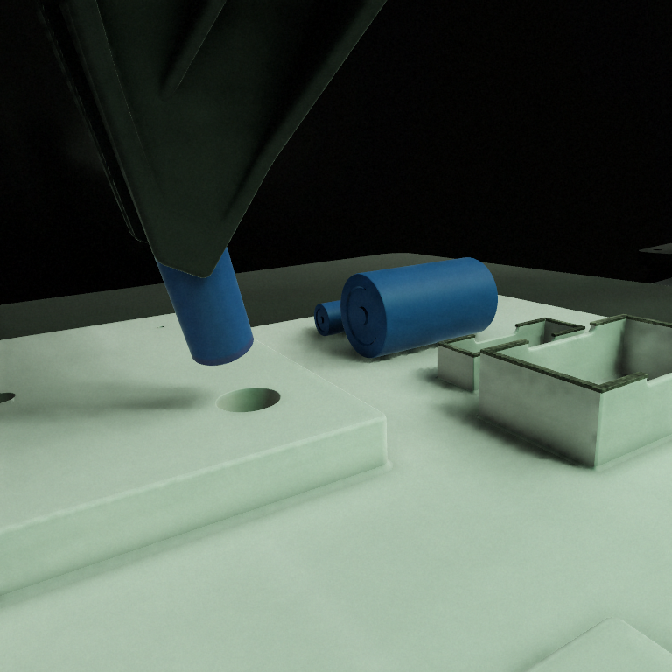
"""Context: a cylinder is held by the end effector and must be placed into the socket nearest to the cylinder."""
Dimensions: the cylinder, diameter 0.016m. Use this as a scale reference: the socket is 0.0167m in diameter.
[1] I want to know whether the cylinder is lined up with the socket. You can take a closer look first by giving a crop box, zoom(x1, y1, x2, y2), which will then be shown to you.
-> zoom(140, 260, 420, 540)
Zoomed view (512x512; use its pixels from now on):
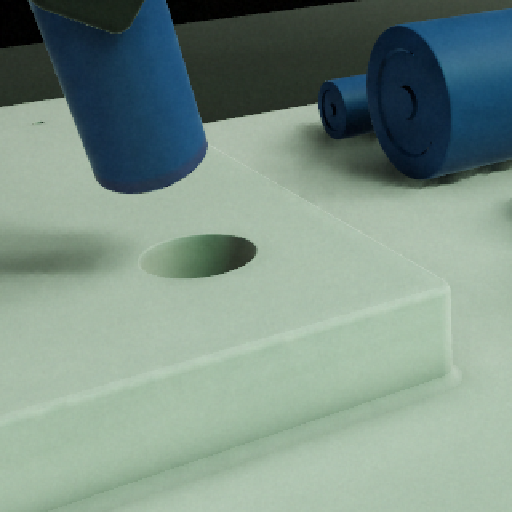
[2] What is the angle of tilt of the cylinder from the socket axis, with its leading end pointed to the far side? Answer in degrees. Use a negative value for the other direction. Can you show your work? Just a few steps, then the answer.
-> If it were straight, the cylinder would be seen about 74° from end-on
It's seen about 58° from end-on
Its back end leans 74 - 58 = 16° to the near side, so its leading end points to the far side
So: 16
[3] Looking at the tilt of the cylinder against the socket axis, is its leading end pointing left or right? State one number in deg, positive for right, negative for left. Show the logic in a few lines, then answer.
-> Leading end at (152, 160)
10 mm back along its center line: (131, 99)
If it were straight, that would be at (144, 89)
The difference has a component of 13.4 px left
At about 7.64 px/mm, that's 13.4 / 7.64 = 1.8 mm
Its back end leans asin(1.8 / 10) = 10° that way, so its leading end points right
So: 10
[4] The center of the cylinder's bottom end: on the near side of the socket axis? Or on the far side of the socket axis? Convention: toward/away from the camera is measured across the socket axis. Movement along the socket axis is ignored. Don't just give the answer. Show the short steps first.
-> Leading end at (152, 160), socket at (198, 254)
Gap along the axis ≈ 15.8 mm
Pushed straight in, it lands at (163, 266)
Its miss has a component of 7.7 px to the near side
Scale that way ≈ 2.58 px/mm
Offset = 7.7 / 2.58 = 3.0 mm
So: Near side
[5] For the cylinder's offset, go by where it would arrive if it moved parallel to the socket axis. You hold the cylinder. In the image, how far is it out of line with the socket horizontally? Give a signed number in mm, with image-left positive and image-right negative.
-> +5.1 mm
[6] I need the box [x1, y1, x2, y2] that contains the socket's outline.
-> [139, 233, 255, 277]
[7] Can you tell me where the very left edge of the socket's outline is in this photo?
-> (139, 261)
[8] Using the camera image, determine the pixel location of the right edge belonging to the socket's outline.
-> (256, 247)
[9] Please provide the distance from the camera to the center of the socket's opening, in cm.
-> 15.3 cm
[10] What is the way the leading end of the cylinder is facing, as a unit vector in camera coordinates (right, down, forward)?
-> [0.16, 0.81, 0.56]
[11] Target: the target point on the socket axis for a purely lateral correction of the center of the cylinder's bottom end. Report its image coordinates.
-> (188, 150)
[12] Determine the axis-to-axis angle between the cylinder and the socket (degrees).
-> 20
